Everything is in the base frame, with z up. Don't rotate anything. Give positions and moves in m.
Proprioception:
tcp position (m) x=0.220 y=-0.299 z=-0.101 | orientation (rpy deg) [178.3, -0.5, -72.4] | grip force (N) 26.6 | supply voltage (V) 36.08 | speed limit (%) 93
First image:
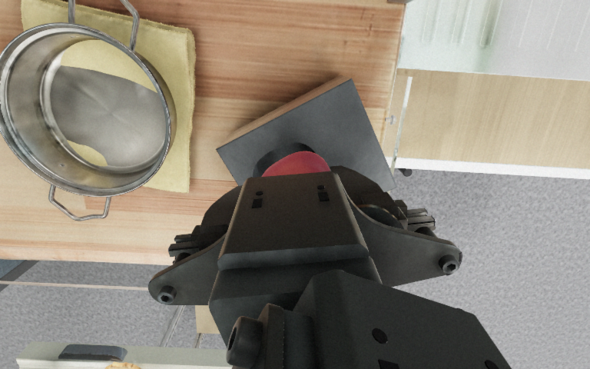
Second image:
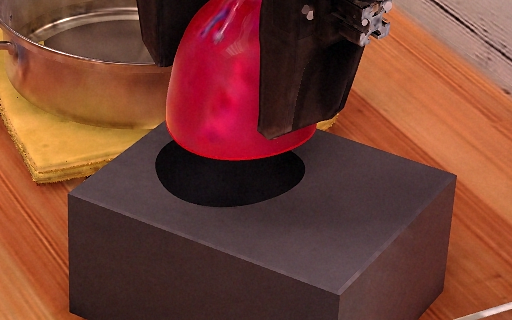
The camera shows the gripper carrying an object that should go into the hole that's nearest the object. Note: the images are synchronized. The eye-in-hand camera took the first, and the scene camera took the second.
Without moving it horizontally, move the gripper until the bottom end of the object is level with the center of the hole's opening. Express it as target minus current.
x=0.000 y=0.000 z=-0.018

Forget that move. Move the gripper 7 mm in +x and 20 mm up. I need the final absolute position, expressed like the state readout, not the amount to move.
x=0.227 y=-0.299 z=-0.081
